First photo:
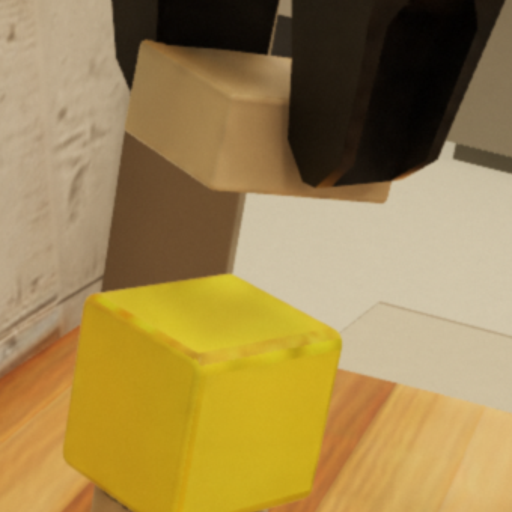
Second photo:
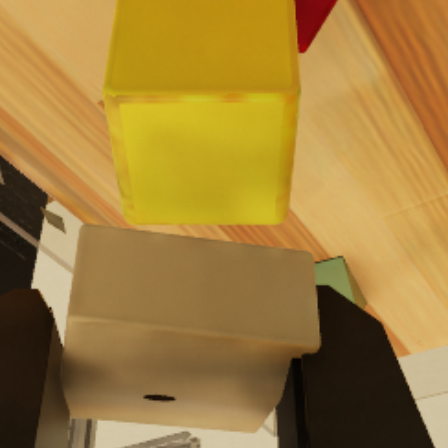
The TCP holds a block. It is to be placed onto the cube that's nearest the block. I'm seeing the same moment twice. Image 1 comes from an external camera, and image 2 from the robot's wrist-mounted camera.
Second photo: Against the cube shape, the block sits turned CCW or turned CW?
CW

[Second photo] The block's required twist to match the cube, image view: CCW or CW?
CCW

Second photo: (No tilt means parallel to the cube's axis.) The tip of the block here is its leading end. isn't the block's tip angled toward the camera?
yes

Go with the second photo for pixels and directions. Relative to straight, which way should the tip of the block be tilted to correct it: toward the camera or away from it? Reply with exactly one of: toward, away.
away

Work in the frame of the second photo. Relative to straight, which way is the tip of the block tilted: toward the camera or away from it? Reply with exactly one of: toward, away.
toward

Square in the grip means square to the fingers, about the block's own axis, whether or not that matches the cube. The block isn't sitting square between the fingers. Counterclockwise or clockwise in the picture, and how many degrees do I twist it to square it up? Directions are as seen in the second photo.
Counterclockwise, 11°

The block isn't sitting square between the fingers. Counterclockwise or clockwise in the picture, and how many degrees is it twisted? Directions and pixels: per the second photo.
Clockwise, 11°

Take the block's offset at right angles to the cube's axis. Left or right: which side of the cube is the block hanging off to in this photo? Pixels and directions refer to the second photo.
left
